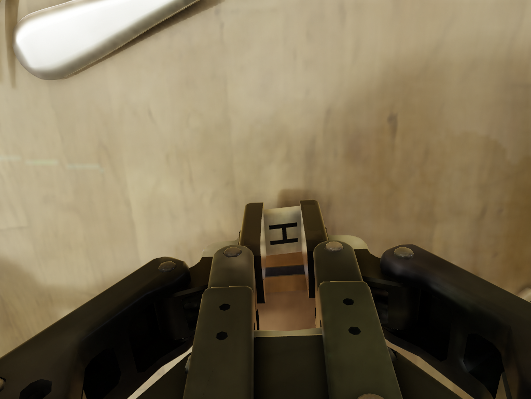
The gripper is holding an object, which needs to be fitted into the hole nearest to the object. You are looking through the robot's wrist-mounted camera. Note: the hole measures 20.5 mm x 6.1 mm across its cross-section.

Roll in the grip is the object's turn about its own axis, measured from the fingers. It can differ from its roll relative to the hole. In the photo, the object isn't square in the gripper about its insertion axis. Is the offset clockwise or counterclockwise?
Counterclockwise
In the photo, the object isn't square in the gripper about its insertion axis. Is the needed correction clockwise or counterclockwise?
Clockwise
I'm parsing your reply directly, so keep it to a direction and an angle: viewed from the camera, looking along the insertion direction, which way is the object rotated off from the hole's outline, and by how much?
counterclockwise 4.4°
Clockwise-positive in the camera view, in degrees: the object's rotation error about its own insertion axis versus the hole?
-4.4°
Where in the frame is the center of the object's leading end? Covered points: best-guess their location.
[283, 251]
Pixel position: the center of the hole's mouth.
[285, 270]
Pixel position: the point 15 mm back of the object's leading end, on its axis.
[281, 219]
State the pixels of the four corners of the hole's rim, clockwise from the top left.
[260, 268], [308, 265], [310, 273], [261, 276]
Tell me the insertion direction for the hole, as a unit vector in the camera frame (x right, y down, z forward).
[0.06, 0.92, 0.40]
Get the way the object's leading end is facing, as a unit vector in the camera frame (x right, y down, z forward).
[0.06, 0.91, 0.42]
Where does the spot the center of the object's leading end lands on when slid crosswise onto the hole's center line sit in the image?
[284, 252]
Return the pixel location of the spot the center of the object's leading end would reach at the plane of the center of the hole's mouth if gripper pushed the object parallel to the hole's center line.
[284, 269]
